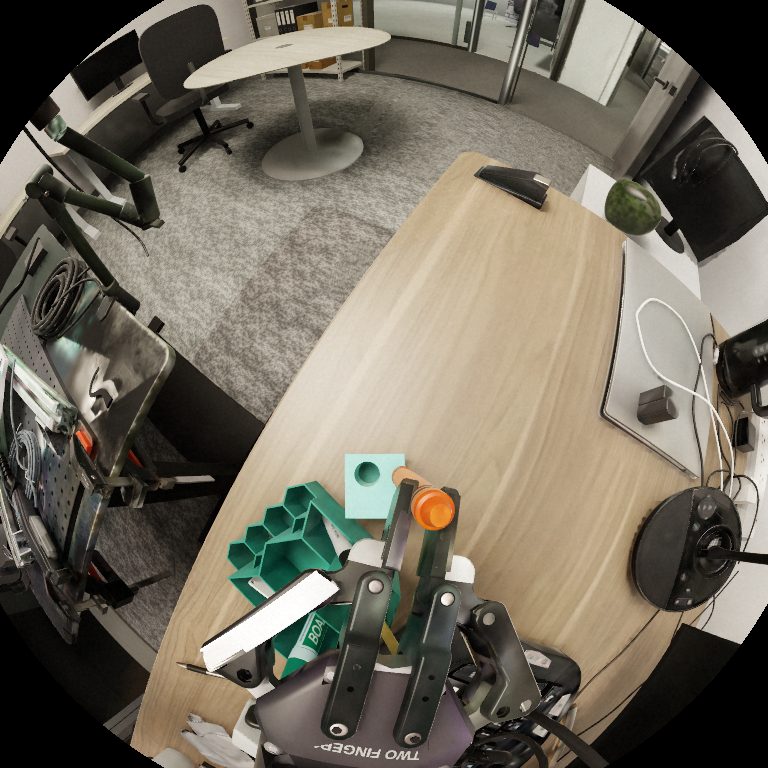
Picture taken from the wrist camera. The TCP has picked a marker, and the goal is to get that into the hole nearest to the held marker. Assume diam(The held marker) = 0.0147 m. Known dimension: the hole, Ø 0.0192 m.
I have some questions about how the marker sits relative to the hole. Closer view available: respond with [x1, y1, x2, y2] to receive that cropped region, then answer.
[310, 410, 440, 540]
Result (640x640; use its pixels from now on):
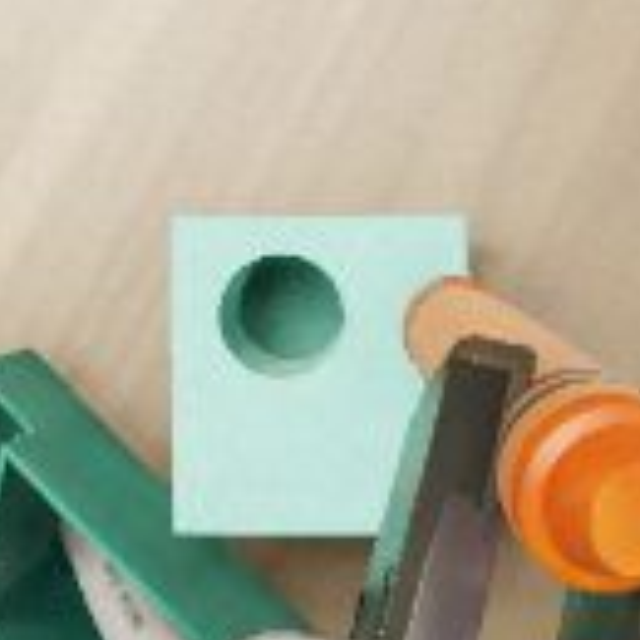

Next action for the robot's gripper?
Swing the marker's back end 3 degrees to the left and 4 degrees toward the top of the picture, pivoting on its leading end. Shift the marker 24.9 mm to the left. Then slide it straight in.
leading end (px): (451, 325)
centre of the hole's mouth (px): (281, 316)
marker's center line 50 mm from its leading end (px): (501, 377)
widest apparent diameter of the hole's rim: 127 px
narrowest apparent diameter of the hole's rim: 124 px
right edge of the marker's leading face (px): (502, 324)
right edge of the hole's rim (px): (344, 316)
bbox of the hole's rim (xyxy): [217, 253, 344, 378]
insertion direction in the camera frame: [0.00, 0.24, 0.97]
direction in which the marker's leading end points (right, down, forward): [-0.05, 0.18, 0.98]

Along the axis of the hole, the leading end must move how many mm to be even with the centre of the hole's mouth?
Unclear from nearly end-on: about 11 to 35 mm. A look from the side would help.
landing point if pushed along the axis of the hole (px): (446, 320)
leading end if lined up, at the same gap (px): (275, 321)
